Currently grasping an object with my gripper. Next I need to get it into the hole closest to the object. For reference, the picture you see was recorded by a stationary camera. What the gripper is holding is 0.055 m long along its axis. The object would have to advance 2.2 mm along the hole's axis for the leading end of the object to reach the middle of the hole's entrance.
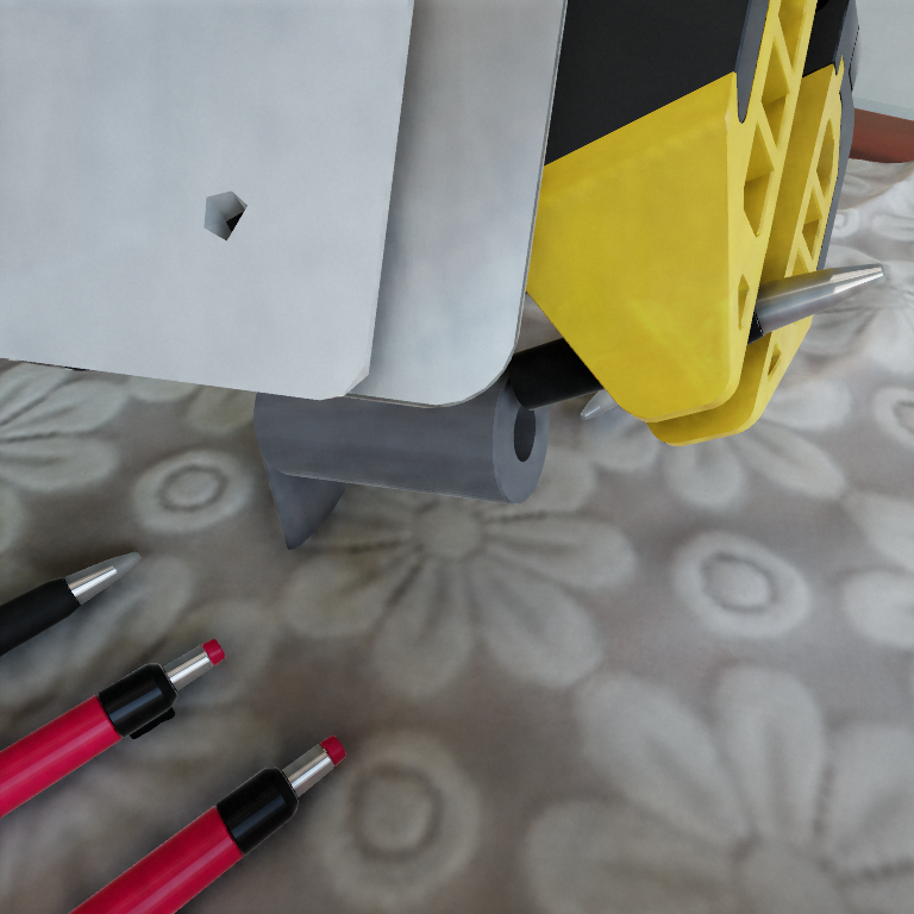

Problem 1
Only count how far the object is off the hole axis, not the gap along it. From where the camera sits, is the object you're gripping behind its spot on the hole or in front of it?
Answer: In front
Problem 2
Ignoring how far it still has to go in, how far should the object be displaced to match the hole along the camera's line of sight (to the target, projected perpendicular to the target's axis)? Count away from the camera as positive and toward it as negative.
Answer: +7.9 mm
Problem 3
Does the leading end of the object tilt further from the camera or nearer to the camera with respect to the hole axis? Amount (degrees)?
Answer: further, 6°
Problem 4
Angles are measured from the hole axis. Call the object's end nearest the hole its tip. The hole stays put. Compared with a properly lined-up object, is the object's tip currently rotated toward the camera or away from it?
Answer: The tip is rotated 6° away from the camera.
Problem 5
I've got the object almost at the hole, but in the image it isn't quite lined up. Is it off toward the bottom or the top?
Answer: top
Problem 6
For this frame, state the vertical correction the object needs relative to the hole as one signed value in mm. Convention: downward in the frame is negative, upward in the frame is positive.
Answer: -9.2 mm
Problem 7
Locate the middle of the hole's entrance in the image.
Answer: (525, 431)
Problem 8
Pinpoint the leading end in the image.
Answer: (524, 381)
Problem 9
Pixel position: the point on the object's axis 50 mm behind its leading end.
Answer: (838, 284)
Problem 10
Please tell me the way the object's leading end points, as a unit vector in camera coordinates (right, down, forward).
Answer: [-0.81, 0.21, 0.54]
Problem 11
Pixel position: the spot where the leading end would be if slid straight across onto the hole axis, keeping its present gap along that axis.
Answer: (536, 432)
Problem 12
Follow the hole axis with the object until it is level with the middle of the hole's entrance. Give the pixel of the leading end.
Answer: (513, 381)
